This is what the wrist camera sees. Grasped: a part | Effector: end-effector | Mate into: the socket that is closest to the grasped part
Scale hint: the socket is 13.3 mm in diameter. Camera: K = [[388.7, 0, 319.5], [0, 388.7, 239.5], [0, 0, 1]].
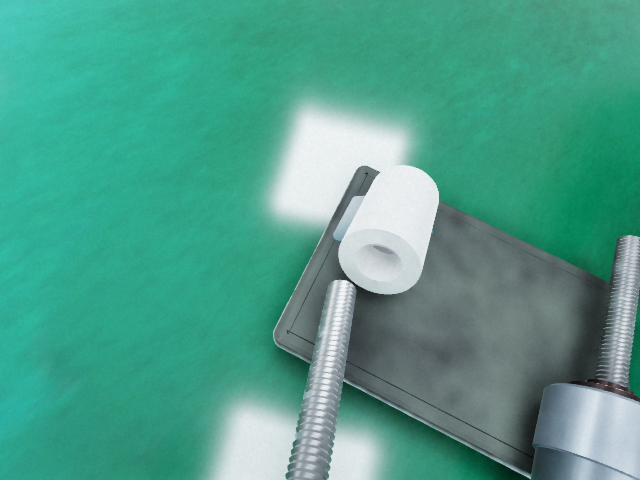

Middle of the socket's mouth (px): [378, 263]
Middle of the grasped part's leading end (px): [341, 290]
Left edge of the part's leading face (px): [327, 286]
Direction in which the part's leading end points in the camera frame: [0.18, -0.63, 0.75]
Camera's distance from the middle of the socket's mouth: 10.9 cm
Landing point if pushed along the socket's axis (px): [351, 270]
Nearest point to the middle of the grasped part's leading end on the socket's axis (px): [370, 283]
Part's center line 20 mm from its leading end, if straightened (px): [315, 347]

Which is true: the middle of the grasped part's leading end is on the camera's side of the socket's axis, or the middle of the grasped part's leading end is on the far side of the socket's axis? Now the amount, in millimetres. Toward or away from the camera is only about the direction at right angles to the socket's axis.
6.6 mm to the far side

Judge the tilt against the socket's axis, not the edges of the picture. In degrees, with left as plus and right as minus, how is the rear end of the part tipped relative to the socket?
-10°

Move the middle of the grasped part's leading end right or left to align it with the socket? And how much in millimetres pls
6.3 mm right
